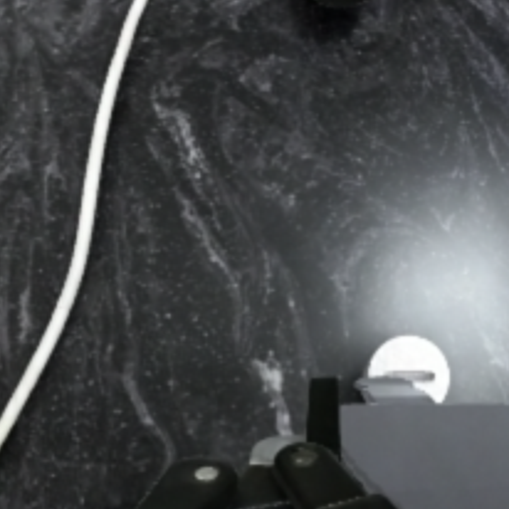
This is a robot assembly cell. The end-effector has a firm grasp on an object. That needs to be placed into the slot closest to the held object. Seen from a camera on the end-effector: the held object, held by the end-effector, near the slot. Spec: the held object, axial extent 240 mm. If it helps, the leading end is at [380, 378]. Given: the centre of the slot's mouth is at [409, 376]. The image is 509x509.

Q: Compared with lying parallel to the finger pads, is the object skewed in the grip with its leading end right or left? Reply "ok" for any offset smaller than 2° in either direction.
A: ok
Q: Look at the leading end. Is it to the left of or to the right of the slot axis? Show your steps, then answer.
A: Leading end at [380, 378], slot at [409, 376]
Gap along the axis ≈ 0.8 mm
Pushed straight in, it lands at [379, 379]
Its miss has a component of 29.4 px left
Scale that way ≈ 1.99 px/mm
Offset = 29.4 / 1.99 = 14.8 mm
=> left
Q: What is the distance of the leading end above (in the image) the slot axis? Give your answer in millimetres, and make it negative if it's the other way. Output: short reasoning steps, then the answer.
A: Leading end at [380, 378], slot at [409, 376]
Gap along the axis ≈ 0.8 mm
Pushed straight in, it lands at [379, 379]
Its miss has a component of 2.5 px toward the bottom of the picture
Scale that way ≈ 2.0 px/mm
Offset = 2.5 / 2.0 = 1.2 mm
=> -1.2
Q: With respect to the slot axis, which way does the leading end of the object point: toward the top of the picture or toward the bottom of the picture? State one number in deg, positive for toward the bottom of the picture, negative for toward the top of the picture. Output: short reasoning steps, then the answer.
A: Leading end at [380, 378]
50 mm back along its center line: [393, 391]
If it were straight, that would be at [394, 365]
The difference has a component of 25.8 px toward the bottom of the picture
At about 2.39 px/mm, that's 25.8 / 2.39 = 10.8 mm
Its back end leans asin(10.8 / 50) = 12° that way, so its leading end points toward the top of the picture
=> -12
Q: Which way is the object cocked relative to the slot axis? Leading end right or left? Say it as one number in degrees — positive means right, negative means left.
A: 1
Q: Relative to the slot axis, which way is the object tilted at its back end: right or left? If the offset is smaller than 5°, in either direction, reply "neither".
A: neither
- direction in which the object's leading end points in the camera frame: [0.01, -0.02, 1.00]
